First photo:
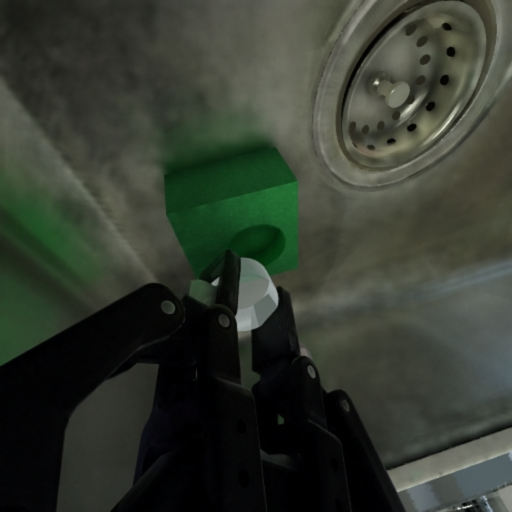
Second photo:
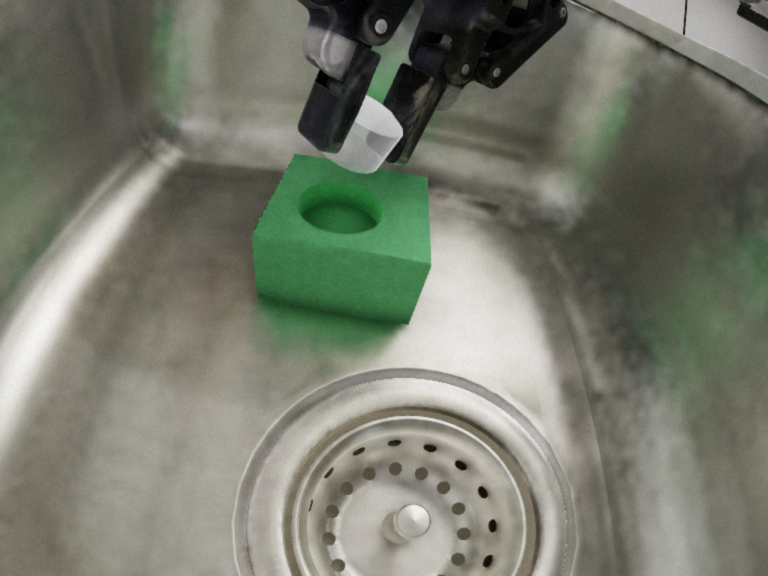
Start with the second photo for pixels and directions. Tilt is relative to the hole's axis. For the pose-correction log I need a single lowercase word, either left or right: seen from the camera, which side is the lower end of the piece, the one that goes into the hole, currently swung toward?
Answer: left

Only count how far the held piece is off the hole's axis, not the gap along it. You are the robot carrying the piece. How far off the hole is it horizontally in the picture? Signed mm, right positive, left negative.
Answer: -1.1 mm

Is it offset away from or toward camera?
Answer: Away

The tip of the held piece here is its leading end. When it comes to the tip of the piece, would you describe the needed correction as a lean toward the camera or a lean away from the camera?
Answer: Toward
